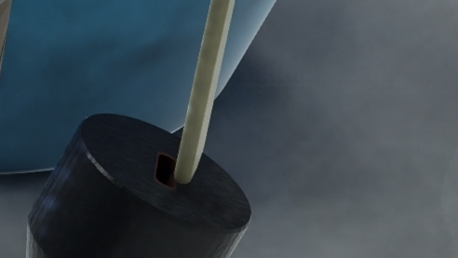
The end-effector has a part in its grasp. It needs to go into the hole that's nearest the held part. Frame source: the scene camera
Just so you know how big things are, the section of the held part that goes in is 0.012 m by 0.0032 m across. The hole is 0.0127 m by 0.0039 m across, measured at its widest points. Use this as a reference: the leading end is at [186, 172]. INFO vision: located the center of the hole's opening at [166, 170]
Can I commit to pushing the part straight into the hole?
Not yet. Tilt the part's tail end 14° to the right and 22° further from the camera, pivoting on its leading end. Turn it 6° anticlockwise, as seen from its tail end. Shift the part 3.3 mm to the left. Then guide it straight in.
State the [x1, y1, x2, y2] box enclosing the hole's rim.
[155, 154, 177, 187]
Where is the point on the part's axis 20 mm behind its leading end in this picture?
[203, 90]
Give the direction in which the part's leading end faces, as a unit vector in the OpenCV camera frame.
[-0.19, 0.72, 0.67]
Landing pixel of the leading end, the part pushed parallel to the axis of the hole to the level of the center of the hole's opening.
[182, 179]
